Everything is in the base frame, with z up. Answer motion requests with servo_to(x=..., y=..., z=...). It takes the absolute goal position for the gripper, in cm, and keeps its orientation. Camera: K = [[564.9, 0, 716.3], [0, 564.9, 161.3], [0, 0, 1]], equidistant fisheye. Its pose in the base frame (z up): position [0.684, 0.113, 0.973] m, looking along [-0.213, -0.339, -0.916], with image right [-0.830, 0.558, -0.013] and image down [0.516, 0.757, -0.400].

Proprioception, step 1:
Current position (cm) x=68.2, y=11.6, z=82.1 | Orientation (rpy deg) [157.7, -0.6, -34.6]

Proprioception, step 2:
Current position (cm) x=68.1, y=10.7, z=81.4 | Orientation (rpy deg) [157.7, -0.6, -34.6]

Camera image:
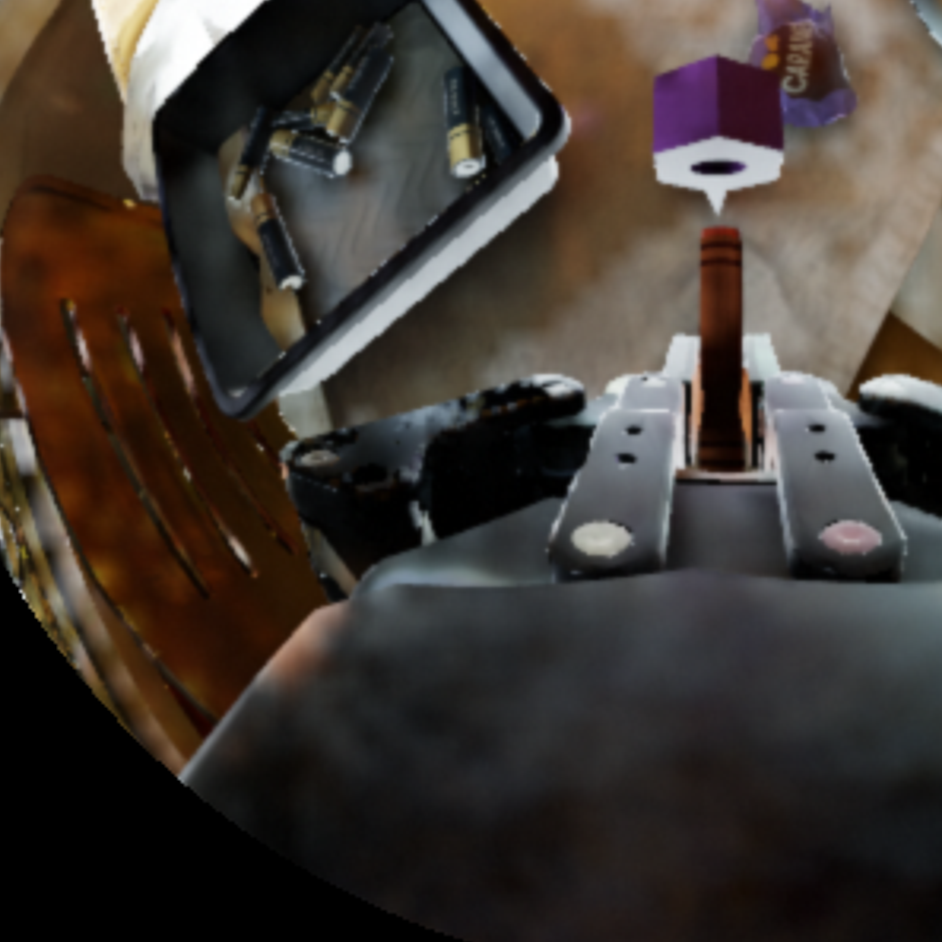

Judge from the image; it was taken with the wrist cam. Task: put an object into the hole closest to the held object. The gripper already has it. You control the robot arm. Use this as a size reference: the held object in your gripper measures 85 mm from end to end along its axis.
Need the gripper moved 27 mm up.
servo_to(x=68.1, y=10.7, z=84.1)
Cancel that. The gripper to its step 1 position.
servo_to(x=68.2, y=11.6, z=82.1)
